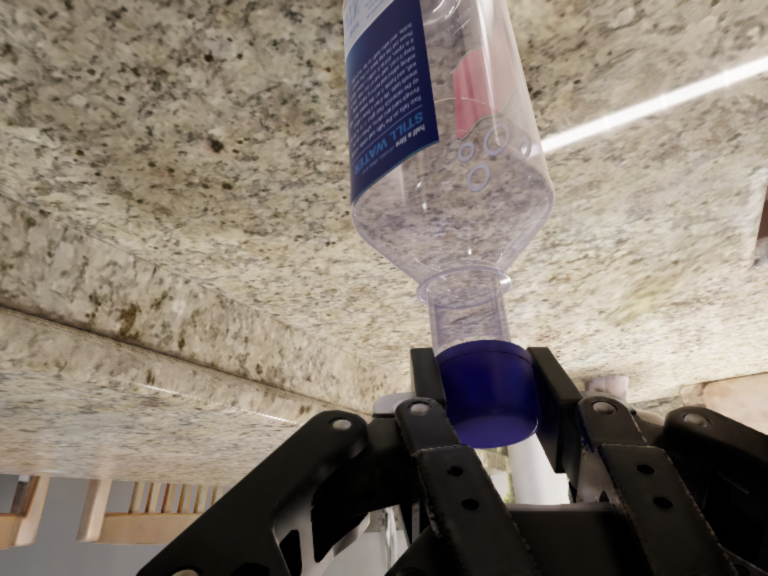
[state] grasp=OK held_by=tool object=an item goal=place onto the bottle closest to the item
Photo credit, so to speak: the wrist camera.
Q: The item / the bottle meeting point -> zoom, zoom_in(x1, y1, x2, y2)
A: zoom_in(390, 300, 570, 480)
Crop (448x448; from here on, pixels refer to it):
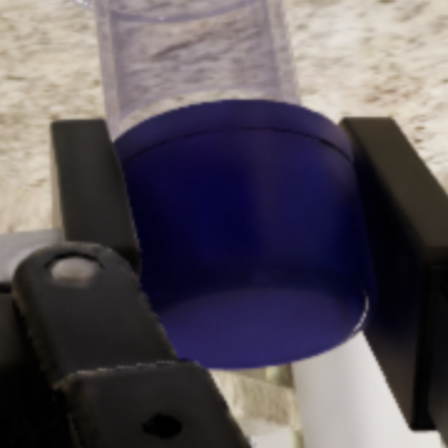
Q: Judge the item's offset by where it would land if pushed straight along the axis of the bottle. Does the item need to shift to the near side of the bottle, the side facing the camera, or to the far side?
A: far
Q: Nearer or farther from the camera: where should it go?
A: farther
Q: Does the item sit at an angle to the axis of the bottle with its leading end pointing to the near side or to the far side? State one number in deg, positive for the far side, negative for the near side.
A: 12
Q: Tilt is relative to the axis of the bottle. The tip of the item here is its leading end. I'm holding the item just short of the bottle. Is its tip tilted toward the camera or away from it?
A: Away from the camera.
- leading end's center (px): (223, 162)
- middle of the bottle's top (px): (204, 119)
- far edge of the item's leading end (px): (230, 216)
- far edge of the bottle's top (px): (208, 148)
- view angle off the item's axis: 62°
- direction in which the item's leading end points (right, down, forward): [-0.01, -0.80, 0.60]
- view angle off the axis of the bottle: 72°
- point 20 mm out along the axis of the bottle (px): (226, 274)
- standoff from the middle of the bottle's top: 6.4 mm
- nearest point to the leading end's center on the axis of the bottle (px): (210, 167)
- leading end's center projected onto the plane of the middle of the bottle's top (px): (216, 113)
